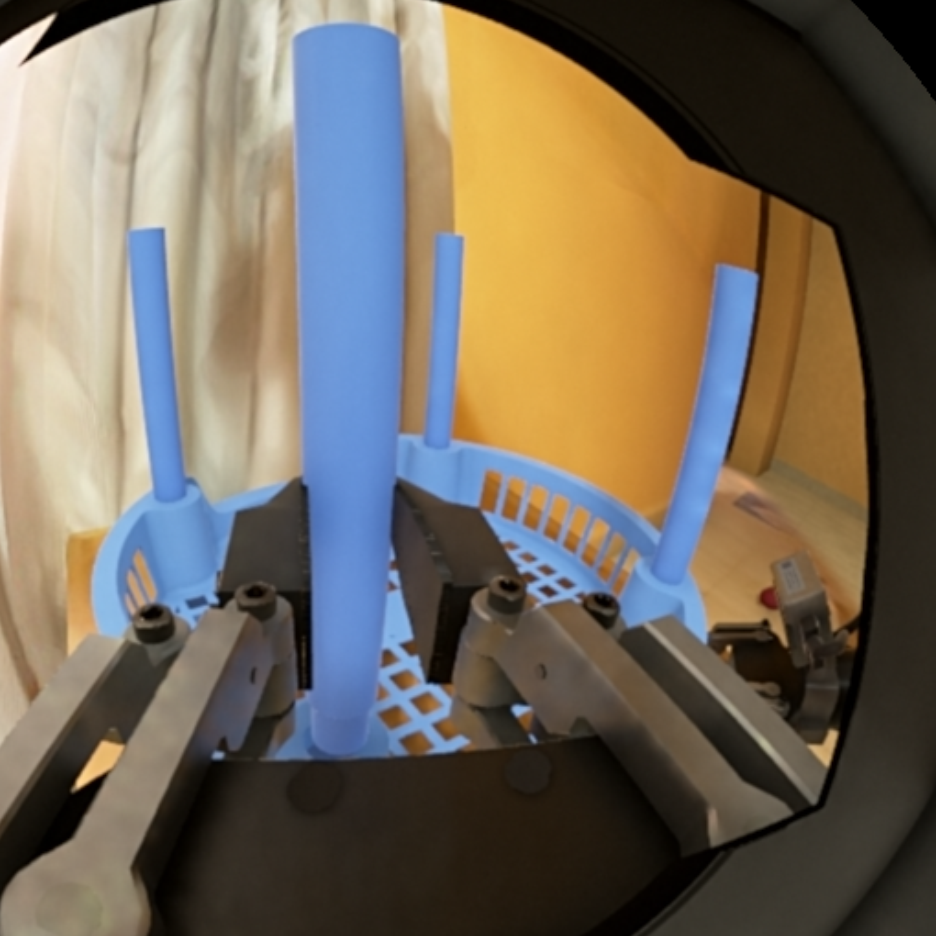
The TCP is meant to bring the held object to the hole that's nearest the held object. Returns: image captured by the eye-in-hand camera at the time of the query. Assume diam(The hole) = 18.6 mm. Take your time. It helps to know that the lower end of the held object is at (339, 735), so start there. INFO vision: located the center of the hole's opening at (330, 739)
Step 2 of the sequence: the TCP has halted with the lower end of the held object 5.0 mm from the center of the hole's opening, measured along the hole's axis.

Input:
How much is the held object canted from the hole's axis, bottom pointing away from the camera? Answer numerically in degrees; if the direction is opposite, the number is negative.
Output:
0

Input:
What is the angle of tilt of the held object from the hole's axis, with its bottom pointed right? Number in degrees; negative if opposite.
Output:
1

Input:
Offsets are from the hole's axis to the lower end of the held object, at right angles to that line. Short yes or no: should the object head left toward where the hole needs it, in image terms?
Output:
Yes

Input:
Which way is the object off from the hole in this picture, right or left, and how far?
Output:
Right, 2.9 mm
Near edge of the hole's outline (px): (328, 762)
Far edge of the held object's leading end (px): (340, 714)
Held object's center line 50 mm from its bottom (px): (345, 613)
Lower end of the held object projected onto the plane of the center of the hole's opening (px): (338, 744)
